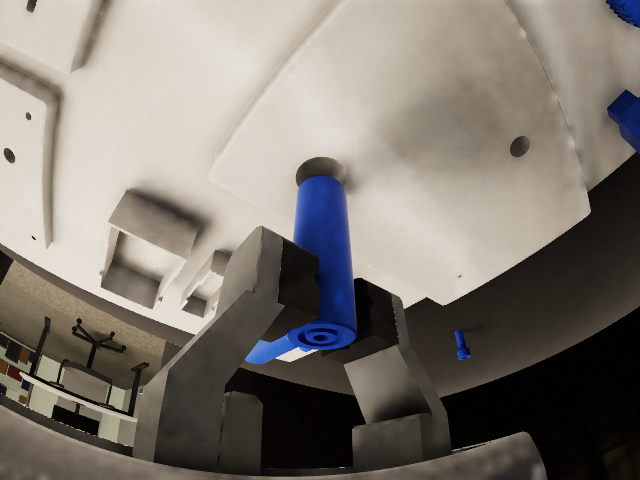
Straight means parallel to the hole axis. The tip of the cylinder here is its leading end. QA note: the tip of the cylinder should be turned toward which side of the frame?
Left

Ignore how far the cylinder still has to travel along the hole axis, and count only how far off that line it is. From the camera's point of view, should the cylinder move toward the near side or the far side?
Toward the near side.

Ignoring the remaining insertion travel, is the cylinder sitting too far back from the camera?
Yes.
